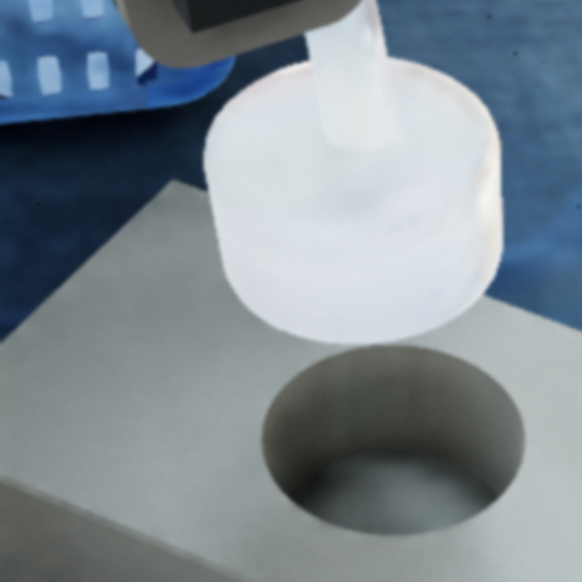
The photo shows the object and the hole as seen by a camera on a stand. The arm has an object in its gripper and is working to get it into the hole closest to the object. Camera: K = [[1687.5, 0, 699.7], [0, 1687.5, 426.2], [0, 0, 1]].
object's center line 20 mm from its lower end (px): (348, 112)
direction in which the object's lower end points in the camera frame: [-0.05, 0.68, 0.73]
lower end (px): (365, 256)
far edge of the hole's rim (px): (394, 344)

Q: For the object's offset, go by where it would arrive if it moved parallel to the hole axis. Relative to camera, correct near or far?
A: Near

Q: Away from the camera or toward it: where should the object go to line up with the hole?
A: Toward it

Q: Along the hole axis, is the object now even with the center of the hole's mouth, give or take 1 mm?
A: no
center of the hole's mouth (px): (395, 435)
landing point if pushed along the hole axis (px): (367, 428)

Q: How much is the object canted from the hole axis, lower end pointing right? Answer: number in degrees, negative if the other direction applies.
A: 5

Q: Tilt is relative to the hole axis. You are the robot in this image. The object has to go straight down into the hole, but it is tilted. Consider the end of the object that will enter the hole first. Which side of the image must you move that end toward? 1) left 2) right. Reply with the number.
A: 1
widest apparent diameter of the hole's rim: 263 px
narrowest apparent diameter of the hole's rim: 190 px
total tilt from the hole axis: 5°
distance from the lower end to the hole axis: 4 mm
